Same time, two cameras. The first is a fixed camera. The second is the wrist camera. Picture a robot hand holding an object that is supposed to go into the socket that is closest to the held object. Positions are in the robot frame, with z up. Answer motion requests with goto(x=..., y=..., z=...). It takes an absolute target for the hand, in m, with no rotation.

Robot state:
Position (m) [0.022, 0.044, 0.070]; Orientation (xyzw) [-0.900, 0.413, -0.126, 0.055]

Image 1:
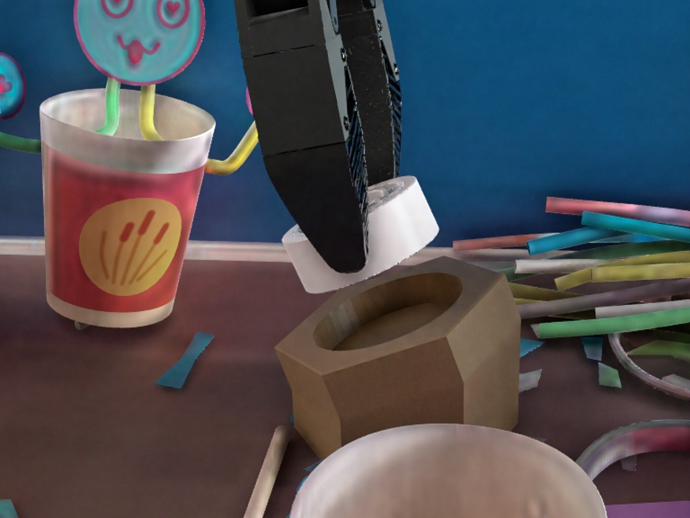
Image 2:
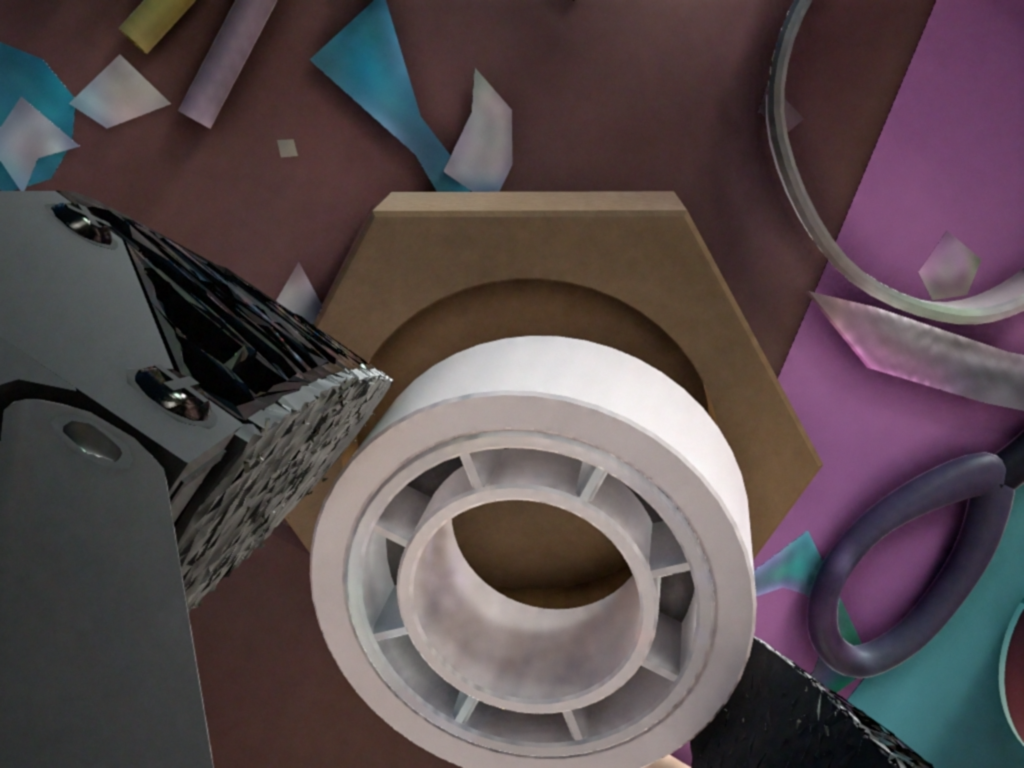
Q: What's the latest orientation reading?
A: [-0.900, 0.413, -0.126, 0.055]
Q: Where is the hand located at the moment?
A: [0.022, 0.044, 0.070]
